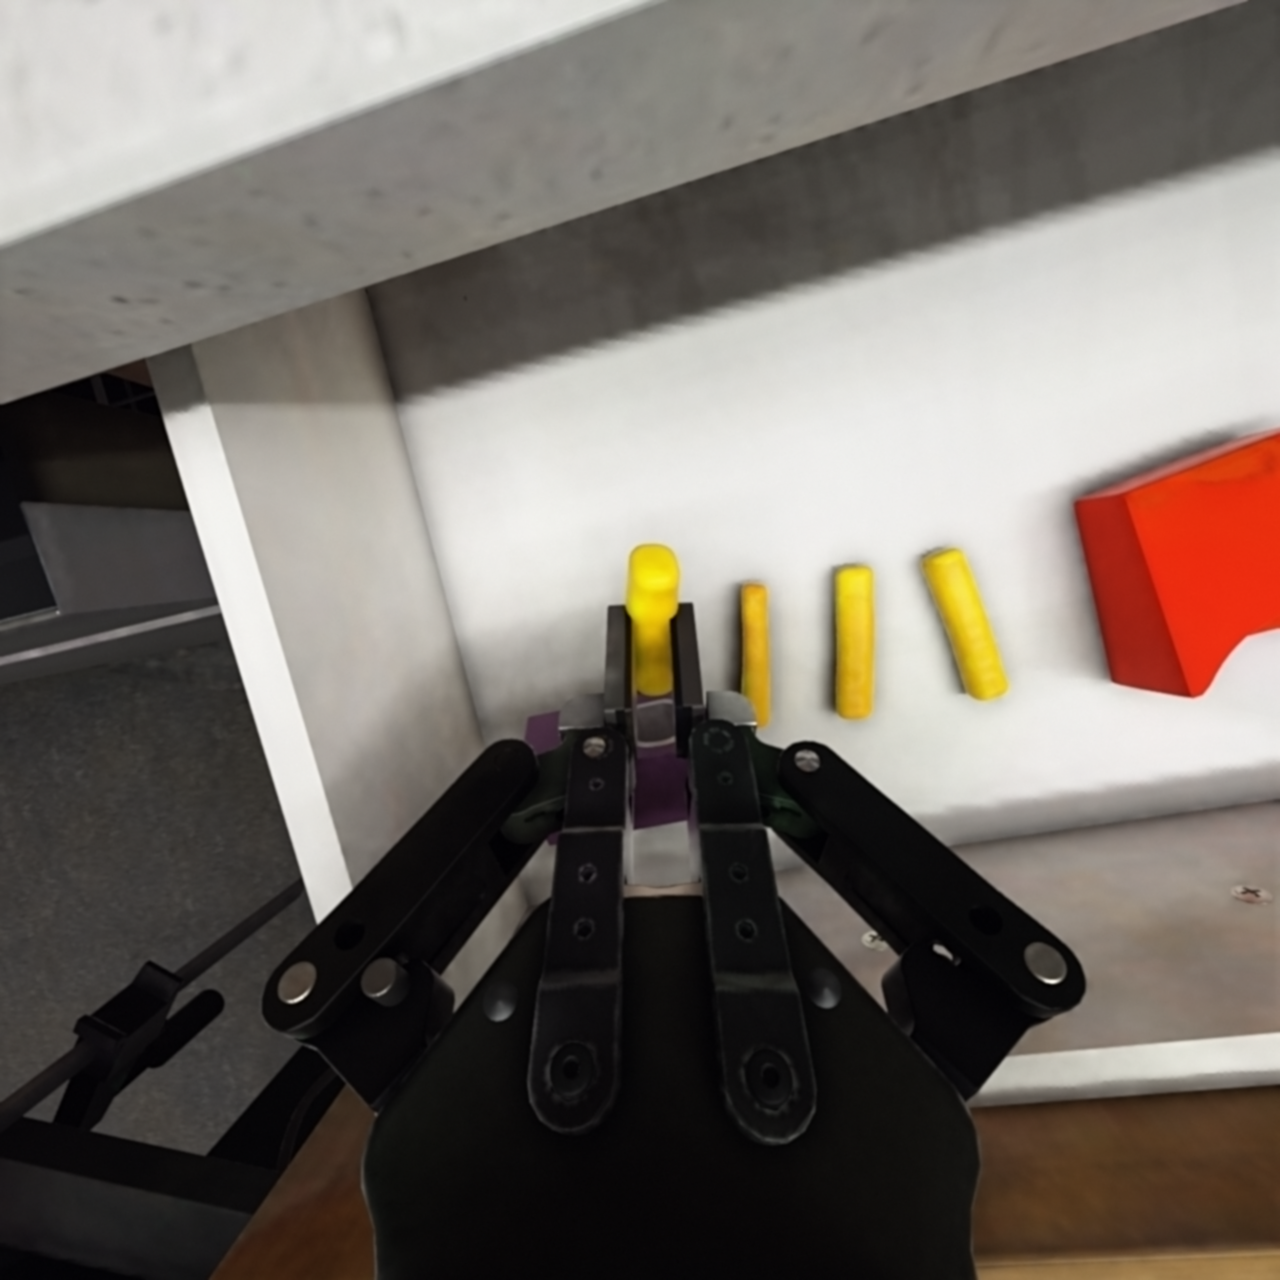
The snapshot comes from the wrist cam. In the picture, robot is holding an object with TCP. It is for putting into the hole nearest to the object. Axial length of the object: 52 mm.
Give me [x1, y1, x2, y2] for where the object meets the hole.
[500, 520, 810, 830]
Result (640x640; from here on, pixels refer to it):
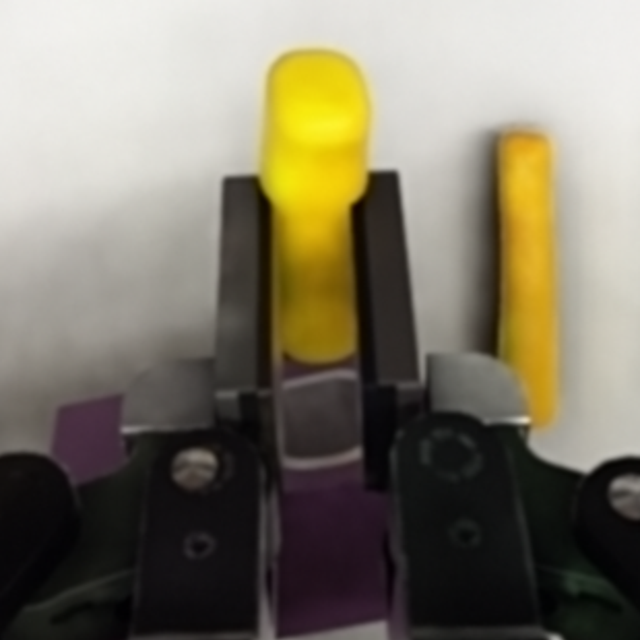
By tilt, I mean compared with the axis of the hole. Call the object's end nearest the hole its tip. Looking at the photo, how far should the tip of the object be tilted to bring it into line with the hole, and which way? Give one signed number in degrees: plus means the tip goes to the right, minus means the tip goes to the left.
9°
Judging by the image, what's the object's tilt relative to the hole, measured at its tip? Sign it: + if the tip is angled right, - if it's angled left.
-9°
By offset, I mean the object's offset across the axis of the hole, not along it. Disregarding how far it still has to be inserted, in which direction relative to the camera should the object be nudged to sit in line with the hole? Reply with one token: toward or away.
toward
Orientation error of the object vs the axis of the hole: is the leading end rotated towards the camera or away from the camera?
away
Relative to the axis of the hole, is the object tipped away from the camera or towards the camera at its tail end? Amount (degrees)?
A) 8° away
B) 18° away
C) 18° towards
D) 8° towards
C
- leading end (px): [315, 331]
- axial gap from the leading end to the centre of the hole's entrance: 0.0147 m
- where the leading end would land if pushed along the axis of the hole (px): [334, 400]
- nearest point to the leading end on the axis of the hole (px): [300, 347]
